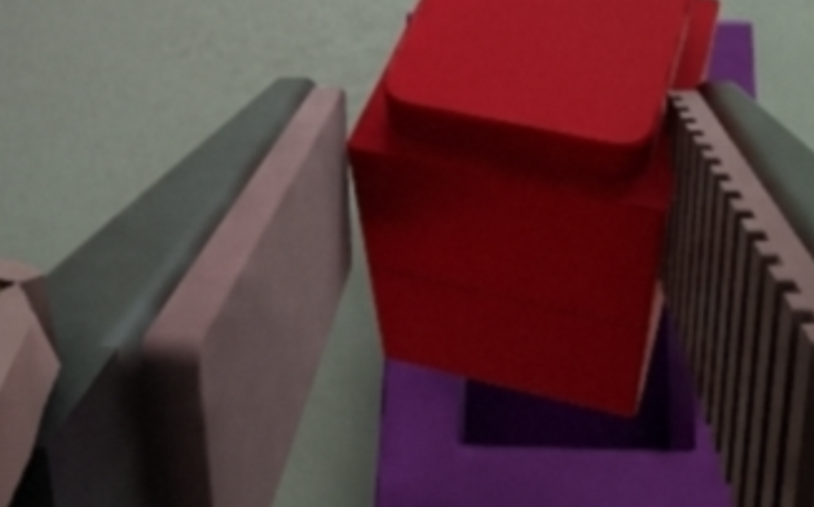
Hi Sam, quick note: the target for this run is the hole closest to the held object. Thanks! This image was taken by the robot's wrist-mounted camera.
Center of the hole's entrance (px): (576, 331)
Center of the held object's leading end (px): (539, 284)
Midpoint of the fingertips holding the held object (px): (505, 182)
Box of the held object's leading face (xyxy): [382, 171, 683, 419]
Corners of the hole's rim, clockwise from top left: (465, 219), (688, 224), (695, 451), (456, 445)
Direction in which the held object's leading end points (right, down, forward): [0.01, 0.64, 0.77]

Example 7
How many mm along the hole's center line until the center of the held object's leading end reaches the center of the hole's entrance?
Hard to tell when looking along the axis: probably 24 to 42 mm. A look from the side would help.
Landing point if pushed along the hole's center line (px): (534, 332)

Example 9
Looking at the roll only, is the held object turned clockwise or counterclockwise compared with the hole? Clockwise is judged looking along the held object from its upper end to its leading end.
Clockwise

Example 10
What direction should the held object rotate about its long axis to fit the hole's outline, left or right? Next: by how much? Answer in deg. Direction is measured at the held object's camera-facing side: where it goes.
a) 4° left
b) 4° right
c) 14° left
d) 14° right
d

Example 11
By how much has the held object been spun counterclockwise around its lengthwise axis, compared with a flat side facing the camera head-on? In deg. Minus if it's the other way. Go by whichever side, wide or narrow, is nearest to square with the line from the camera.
-14

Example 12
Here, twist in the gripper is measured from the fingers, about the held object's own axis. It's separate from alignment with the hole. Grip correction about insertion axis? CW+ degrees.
-16°

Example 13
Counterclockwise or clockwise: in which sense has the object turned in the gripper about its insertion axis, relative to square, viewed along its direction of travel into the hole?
Clockwise

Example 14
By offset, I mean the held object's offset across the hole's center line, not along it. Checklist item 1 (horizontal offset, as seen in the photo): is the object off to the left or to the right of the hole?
Left

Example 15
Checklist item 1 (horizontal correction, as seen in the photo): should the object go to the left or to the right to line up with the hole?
Right

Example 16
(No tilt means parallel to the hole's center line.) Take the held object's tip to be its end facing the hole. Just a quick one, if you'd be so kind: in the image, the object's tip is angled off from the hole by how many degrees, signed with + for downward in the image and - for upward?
+20°

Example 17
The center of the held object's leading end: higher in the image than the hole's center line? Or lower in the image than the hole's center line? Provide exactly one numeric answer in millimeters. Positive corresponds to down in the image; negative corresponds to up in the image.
+0.1
